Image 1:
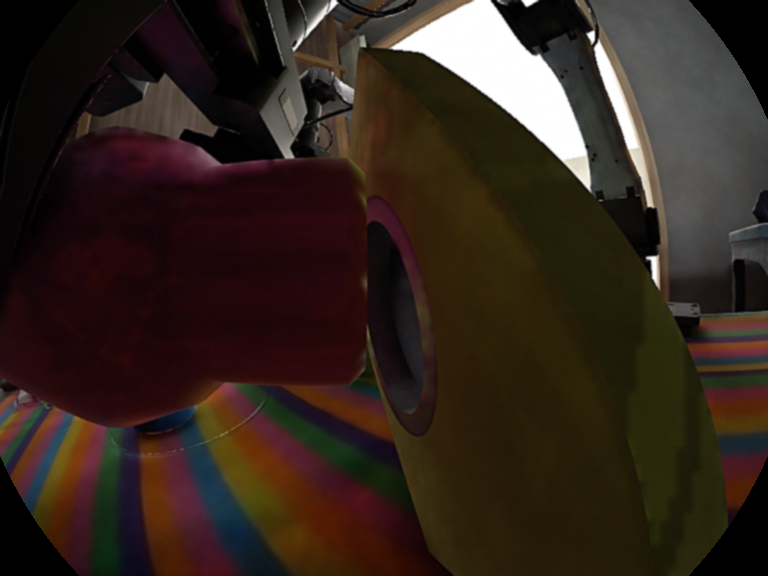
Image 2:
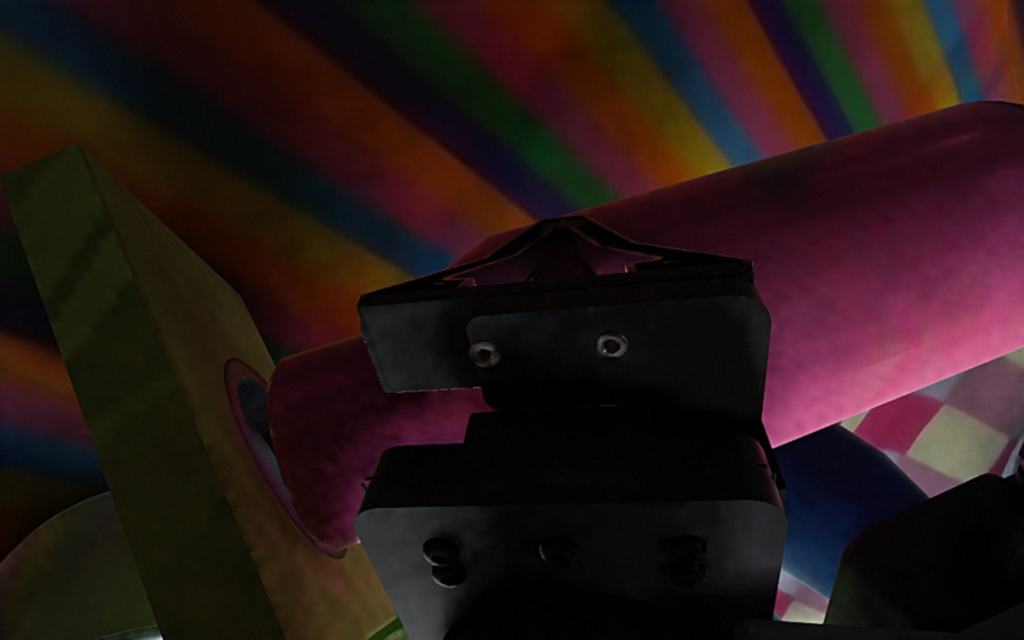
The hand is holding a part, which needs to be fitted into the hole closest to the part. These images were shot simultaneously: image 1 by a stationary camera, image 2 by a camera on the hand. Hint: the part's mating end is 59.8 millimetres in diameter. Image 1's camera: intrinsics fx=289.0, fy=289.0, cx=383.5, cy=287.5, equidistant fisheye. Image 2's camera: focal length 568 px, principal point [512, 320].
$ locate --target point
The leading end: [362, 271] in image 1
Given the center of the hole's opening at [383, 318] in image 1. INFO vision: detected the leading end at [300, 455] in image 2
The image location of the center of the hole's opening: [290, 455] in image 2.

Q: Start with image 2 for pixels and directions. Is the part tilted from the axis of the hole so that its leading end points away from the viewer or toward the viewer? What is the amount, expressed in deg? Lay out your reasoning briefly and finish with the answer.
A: If it were straight, the part would be seen about 78° from end-on
It's seen about 77° from end-on
Its rear end leans 78 - 77 = 1° toward the viewer, so its leading end points away from the viewer
So: 1° away
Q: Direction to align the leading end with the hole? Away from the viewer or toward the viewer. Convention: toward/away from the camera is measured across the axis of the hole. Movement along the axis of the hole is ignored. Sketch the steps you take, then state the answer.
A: Image 2: leading end at [300, 455], hole at [290, 455]
Image 1: leading end at [362, 271], hole at [383, 318]
Let g be the gap along the axis, d the offset away from image 2's camera, and s the offset downward in image 2
s ≈ 1.7 mm
In image 2 it looks 2.3 mm out along the axis: 0.97 g + 0.22 d = 2.3
In image 1 it looks -13.5 mm across the axis (down is positive): 0.66 d - 0.75 s = -13.5
Solving: g = 6.6 mm, d = -18.5 mm
So: away
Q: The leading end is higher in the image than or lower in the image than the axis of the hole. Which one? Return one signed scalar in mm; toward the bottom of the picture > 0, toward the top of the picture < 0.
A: +1.7
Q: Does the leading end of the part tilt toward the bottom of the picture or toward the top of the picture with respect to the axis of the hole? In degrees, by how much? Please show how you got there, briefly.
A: Leading end at [300, 455]
50 mm back along its center line: [457, 402]
If it were straight, that would be at [443, 372]
The difference has a component of 32.4 px toward the bottom of the picture
At about 3.11 px/mm, that's 32.4 / 3.11 = 10.4 mm
Its rear end leans asin(10.4 / 50) = 12° that way, so its leading end points toward the top of the picture
So: 12° up
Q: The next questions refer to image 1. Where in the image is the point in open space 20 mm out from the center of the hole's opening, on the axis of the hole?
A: [320, 330]
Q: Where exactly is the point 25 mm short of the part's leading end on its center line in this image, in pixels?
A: [271, 272]
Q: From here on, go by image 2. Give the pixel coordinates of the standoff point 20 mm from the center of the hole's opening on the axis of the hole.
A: [344, 424]
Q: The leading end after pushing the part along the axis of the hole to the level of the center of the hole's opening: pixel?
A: [279, 467]
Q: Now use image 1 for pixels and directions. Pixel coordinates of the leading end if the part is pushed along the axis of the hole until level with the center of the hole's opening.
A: [385, 268]
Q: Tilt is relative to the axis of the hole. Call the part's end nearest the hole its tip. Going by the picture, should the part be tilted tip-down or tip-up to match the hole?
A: tip-up
